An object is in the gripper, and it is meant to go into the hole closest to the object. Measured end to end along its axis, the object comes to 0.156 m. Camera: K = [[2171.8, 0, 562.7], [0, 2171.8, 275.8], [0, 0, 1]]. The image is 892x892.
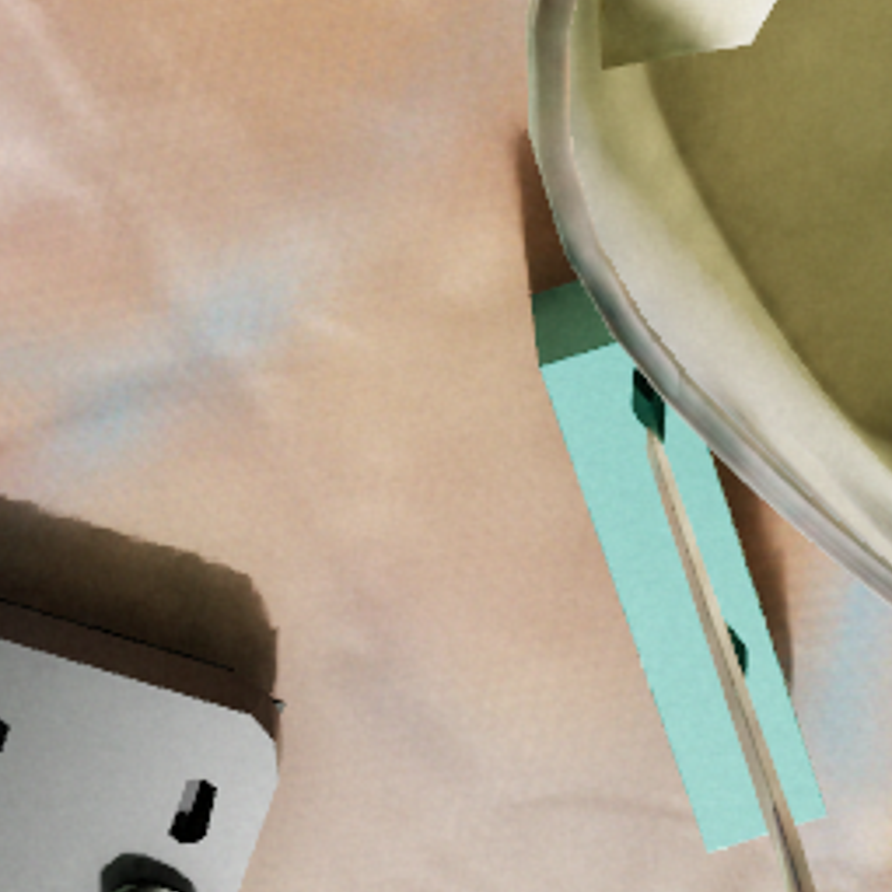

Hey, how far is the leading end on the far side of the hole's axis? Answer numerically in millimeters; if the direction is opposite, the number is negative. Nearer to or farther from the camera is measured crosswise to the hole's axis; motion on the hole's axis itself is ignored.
-5
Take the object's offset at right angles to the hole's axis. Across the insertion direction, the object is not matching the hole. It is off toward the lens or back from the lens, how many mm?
Toward the lens, 5 mm.
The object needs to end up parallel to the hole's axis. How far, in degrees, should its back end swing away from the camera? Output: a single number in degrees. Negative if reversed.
1
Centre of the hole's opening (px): (648, 405)
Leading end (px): (654, 448)
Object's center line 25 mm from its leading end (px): (677, 528)
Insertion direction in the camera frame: [-0.05, -0.29, 0.96]
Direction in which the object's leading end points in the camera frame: [-0.06, -0.26, 0.96]
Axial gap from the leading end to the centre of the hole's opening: 27 mm
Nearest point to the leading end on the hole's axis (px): (668, 485)
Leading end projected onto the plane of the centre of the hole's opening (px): (635, 372)
